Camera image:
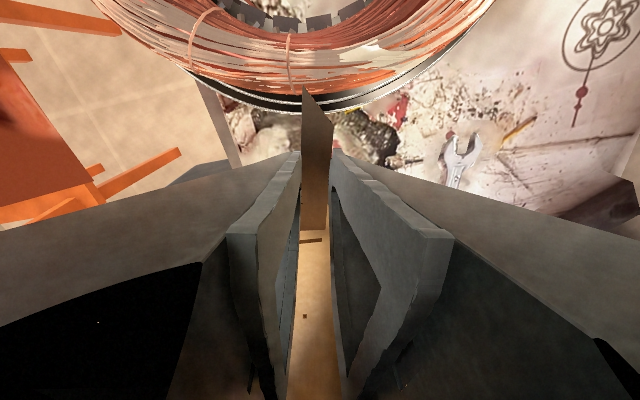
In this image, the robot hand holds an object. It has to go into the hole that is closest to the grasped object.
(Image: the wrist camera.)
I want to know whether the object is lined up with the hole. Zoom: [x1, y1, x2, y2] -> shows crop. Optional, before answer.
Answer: [240, 150, 350, 260]
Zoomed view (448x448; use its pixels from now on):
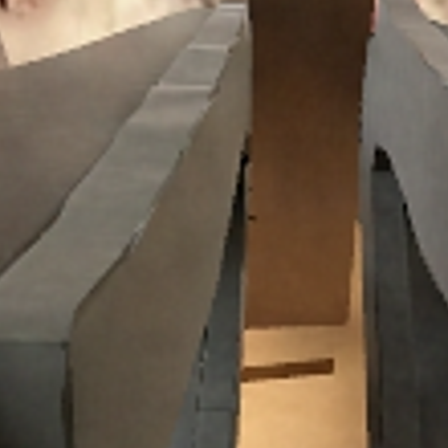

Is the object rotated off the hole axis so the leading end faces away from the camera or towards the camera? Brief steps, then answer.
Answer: Leading end at (294, 323)
30 mm back along its center line: (298, 131)
If it were straight, that would be at (231, 121)
The difference has a component of 24.4 px towards the camera
At about 7.09 px/mm, that's 24.4 / 7.09 = 3.4 mm
Its back end leans asin(3.4 / 30) = 7° that way, so its leading end points away from the camera
Answer: away

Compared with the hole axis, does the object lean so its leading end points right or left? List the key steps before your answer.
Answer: Leading end at (294, 323)
30 mm back along its center line: (298, 131)
If it were straight, that would be at (231, 121)
The difference has a component of 60.1 px right
At about 11.11 px/mm, that's 60.1 / 11.11 = 5.4 mm
Its back end leans asin(5.4 / 30) = 10° that way, so its leading end points left
Answer: left

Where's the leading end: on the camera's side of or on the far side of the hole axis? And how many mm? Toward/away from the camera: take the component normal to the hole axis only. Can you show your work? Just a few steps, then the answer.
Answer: Leading end at (294, 323), hole at (276, 371)
Gap along the axis ≈ 4.0 mm
Pushed straight in, it lands at (300, 345)
Its miss has a component of 17.3 px away from the camera
Scale that way ≈ 7.04 px/mm
Offset = 17.3 / 7.04 = 2.5 mm
Answer: far side, 2.5 mm

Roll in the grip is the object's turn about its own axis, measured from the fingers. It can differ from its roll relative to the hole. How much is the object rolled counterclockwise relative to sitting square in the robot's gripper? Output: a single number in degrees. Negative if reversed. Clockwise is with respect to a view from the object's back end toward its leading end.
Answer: 3

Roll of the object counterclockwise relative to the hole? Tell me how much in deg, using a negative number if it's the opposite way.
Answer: 4
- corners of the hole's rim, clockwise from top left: (220, 369), (333, 358), (334, 373), (218, 385)
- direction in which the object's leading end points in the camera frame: [-0.04, 0.66, 0.75]
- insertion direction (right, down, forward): [0.17, 0.70, 0.70]
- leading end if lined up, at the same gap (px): (268, 350)
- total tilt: 12°
